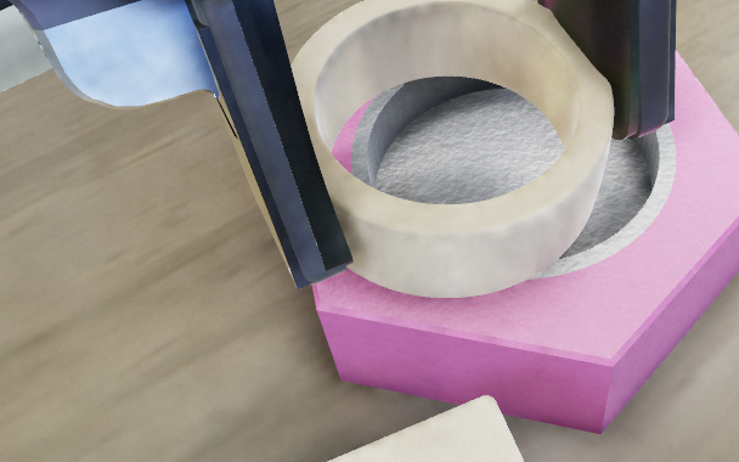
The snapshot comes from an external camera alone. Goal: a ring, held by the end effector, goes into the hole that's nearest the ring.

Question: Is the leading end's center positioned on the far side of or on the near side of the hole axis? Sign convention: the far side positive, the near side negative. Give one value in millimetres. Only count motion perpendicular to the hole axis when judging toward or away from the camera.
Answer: -8.5
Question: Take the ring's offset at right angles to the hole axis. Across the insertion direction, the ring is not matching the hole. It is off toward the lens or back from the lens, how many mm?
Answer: Toward the lens, 8.5 mm.
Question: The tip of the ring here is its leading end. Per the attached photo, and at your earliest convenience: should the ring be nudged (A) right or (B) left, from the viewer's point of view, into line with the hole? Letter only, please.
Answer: A
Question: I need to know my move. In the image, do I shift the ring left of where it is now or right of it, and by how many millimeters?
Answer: Right of it, 9.2 mm
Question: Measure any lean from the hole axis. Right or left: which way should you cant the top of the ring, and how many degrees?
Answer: Left, 3.2 degrees
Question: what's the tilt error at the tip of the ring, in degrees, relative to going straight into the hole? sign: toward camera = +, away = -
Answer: -5.1°
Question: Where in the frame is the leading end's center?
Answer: (448, 164)
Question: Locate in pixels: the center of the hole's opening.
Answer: (511, 143)
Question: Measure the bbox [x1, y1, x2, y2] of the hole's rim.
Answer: [367, 48, 658, 264]
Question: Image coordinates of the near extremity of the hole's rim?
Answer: (522, 264)
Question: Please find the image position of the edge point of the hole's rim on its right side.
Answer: (657, 136)
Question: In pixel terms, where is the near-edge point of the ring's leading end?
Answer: (450, 300)
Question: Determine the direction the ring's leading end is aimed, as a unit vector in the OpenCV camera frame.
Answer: [-0.01, 0.61, 0.79]
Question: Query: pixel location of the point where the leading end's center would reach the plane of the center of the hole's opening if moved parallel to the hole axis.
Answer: (450, 190)
